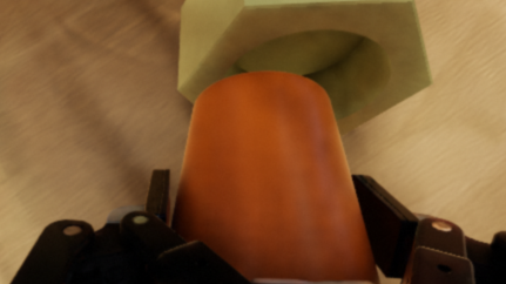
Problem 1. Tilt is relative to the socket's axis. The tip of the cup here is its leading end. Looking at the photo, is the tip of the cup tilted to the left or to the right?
To the right.

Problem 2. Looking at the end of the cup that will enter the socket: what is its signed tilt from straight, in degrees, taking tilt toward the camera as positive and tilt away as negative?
5.0°

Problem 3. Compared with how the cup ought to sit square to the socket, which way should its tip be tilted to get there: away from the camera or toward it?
Away from the camera

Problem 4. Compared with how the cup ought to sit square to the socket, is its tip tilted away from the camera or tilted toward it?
Toward it

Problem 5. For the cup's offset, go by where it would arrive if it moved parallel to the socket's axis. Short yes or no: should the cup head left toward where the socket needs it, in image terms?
No

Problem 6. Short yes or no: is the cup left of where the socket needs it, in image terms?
Yes

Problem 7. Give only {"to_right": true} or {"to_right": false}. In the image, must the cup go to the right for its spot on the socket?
{"to_right": true}
